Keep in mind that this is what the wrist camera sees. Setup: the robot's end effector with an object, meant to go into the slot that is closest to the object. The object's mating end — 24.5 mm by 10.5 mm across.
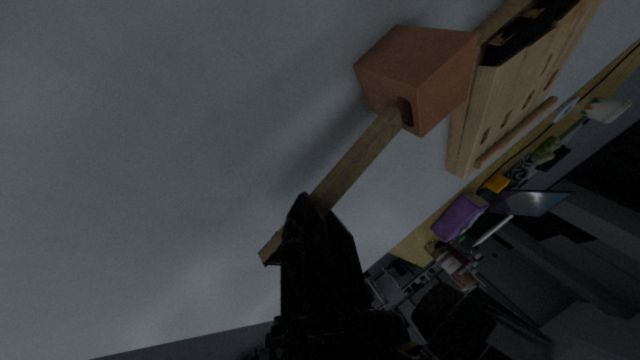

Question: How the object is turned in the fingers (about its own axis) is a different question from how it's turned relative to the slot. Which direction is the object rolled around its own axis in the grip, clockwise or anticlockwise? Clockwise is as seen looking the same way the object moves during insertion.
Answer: Clockwise
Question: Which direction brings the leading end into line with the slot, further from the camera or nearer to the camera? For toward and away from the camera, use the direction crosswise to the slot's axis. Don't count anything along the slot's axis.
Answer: Nearer
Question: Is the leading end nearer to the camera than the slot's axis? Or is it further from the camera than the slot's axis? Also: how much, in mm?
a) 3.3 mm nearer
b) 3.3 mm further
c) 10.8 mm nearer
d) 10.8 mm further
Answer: d
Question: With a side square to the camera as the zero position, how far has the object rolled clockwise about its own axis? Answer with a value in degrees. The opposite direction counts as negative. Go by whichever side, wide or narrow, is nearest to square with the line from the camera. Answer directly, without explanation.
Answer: -32
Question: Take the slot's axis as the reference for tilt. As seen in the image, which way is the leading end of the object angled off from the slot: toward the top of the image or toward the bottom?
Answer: top
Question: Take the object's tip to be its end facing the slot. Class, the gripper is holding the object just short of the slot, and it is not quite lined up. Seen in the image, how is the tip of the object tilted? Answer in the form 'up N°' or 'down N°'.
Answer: up 7°
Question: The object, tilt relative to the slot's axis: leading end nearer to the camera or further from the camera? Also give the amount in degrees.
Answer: Further, 2°
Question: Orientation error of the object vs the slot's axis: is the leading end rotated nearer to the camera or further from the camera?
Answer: Further
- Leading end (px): (396, 116)
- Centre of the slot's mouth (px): (405, 112)
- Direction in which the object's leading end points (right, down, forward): [0.66, -0.75, -0.02]
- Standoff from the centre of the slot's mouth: 1.2 mm
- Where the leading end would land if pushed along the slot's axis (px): (397, 115)
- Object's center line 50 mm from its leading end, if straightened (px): (344, 162)
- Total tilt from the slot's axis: 7°
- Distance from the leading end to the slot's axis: 11.1 mm
